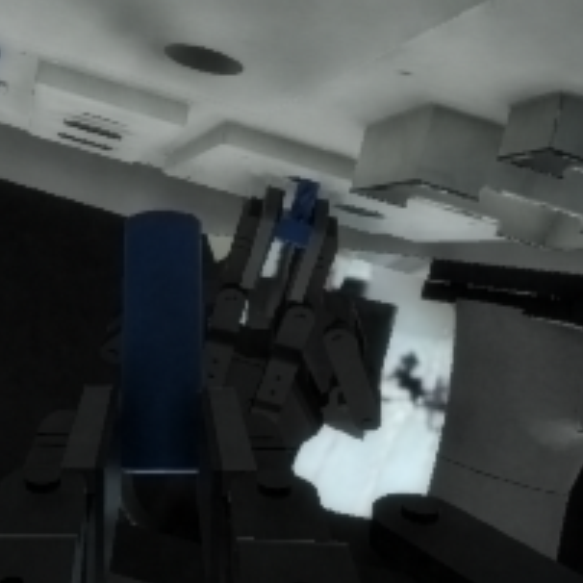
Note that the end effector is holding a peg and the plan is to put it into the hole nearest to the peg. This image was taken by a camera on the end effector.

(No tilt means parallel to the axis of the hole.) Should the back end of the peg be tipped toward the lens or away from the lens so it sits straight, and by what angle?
Away from the lens, 14.8°
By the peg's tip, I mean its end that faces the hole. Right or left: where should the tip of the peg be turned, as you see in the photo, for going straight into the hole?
right
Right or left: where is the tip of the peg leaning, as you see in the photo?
left
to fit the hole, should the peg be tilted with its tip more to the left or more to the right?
right
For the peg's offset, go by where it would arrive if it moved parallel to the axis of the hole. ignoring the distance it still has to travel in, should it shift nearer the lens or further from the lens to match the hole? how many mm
nearer the lens, 4.6 mm
